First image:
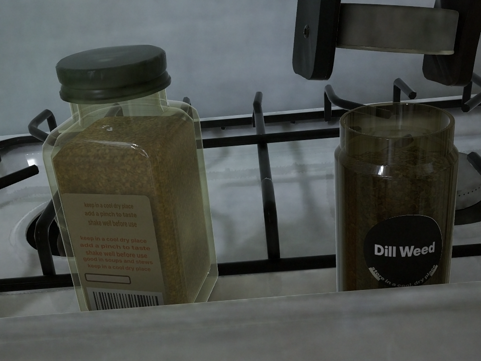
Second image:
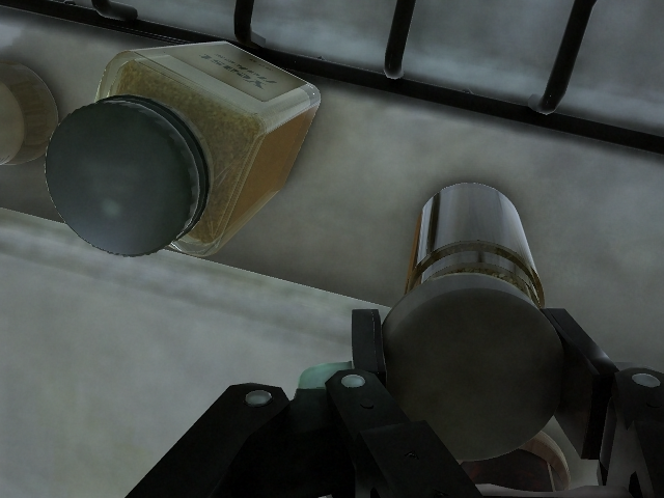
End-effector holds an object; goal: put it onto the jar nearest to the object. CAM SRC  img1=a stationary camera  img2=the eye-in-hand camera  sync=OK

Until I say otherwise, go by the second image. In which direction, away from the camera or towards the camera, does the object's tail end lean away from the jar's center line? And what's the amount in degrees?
6 deg towards
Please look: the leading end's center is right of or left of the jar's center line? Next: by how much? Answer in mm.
4 mm left
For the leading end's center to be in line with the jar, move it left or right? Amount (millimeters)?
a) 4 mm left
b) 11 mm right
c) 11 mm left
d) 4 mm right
d
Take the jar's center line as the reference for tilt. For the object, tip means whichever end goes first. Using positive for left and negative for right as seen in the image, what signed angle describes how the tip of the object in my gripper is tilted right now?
11°
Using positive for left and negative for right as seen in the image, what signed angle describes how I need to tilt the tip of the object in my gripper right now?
-11°
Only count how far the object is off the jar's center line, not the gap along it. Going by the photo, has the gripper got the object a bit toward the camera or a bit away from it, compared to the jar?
A bit toward the camera, 3 mm.
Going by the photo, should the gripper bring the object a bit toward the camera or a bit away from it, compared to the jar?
A bit away from the camera, 3 mm.
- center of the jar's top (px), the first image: (395, 118)
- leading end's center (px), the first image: (383, 49)
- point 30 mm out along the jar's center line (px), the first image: (398, 32)
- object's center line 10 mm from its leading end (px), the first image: (387, 18)
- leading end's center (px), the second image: (461, 355)
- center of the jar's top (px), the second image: (473, 323)
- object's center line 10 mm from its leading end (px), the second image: (469, 372)
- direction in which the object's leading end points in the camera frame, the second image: [0.01, -0.23, 0.97]
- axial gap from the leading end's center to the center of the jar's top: 24 mm
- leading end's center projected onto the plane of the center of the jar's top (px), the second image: (460, 314)
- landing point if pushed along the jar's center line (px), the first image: (382, 118)
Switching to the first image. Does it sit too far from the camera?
Yes.
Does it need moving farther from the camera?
No.
